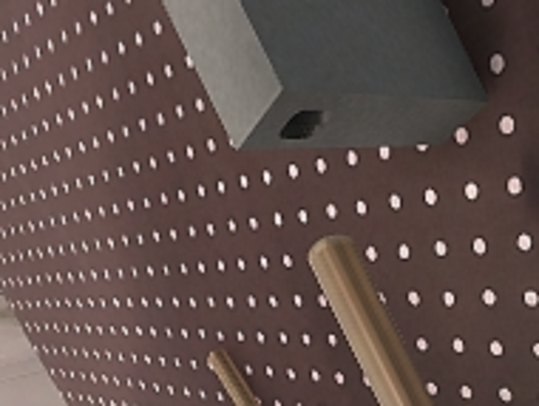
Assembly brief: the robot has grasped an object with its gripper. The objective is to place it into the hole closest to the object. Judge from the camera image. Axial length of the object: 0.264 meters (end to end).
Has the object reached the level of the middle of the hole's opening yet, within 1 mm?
no
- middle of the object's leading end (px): (326, 241)
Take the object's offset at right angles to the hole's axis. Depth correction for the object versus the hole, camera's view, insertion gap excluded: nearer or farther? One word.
farther
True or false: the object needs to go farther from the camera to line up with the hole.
True
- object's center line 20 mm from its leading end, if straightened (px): (381, 354)
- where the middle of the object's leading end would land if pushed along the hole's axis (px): (265, 117)
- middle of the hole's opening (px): (305, 124)
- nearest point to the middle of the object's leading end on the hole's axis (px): (362, 239)
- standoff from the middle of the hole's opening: 21.8 mm
